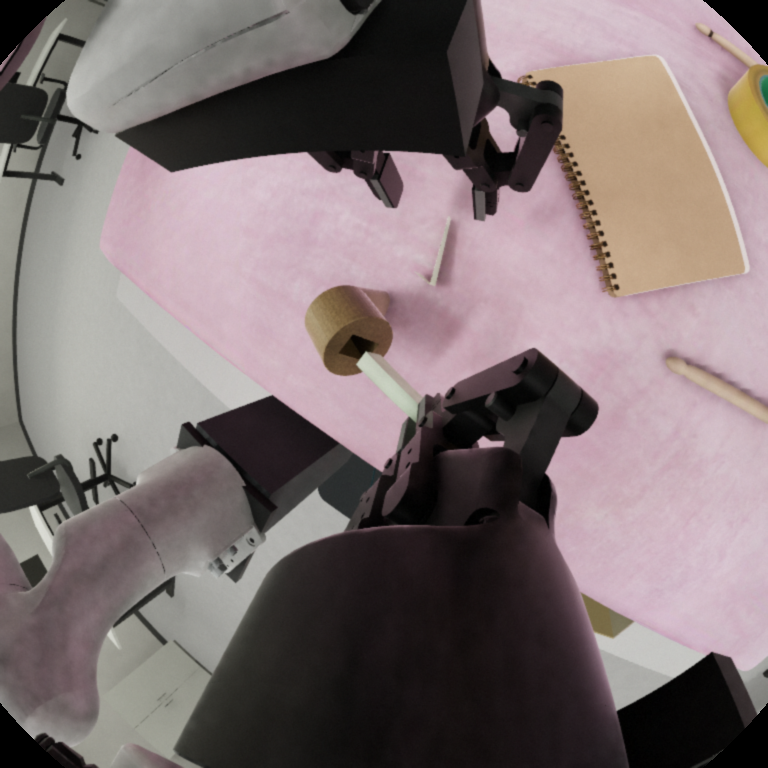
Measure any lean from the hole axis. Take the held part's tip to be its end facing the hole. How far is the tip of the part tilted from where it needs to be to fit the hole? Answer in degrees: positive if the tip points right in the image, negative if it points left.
-12.8°
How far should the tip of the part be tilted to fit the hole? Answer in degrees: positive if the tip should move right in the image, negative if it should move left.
+12.8°
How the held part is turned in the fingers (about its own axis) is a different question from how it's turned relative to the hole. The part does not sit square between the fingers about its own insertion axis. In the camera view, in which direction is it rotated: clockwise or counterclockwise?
Clockwise
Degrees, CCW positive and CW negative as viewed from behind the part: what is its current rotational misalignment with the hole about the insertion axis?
-5.3°
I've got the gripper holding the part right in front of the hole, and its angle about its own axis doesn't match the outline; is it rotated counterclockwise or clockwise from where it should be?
It's rotated 5.3° clockwise from where it should be.
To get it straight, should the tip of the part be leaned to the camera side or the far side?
Lean it 12.6° to the far side.
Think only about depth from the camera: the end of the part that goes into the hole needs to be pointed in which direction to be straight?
Away from the camera
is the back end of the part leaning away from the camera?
yes
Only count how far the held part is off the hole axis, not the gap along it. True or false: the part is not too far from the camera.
True
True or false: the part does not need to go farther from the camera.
False
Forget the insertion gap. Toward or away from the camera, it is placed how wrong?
Too much toward the camera
